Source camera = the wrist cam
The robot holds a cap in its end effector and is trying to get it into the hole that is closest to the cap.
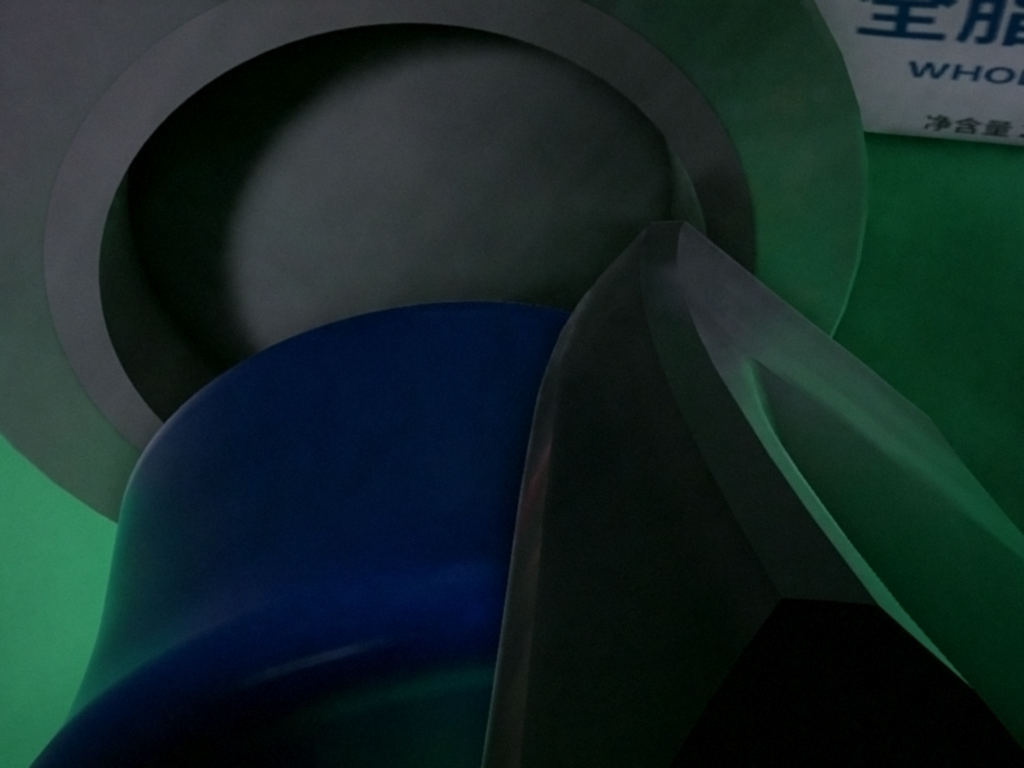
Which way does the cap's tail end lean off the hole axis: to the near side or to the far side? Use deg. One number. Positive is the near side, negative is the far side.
-1
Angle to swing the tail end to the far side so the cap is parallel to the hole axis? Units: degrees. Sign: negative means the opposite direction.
-1
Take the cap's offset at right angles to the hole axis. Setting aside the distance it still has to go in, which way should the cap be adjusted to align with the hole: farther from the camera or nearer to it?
Nearer
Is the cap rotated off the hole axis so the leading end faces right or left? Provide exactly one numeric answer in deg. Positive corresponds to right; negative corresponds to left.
-2
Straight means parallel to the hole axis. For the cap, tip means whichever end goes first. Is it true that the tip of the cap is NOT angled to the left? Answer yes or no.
no
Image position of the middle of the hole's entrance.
(416, 318)
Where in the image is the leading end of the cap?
(444, 537)
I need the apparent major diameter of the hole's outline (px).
609
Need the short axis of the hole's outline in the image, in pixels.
488
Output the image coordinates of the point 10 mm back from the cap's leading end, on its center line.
(461, 662)
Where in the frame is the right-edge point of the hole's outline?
(706, 296)
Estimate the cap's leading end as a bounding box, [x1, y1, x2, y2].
[121, 294, 739, 698]
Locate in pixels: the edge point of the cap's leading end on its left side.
(131, 578)
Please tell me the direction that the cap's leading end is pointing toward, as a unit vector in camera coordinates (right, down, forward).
[-0.16, -0.67, 0.72]
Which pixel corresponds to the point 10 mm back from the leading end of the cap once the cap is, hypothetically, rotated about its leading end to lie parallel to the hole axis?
(455, 662)
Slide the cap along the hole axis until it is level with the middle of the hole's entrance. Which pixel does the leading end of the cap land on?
(432, 398)
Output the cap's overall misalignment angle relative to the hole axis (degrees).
2
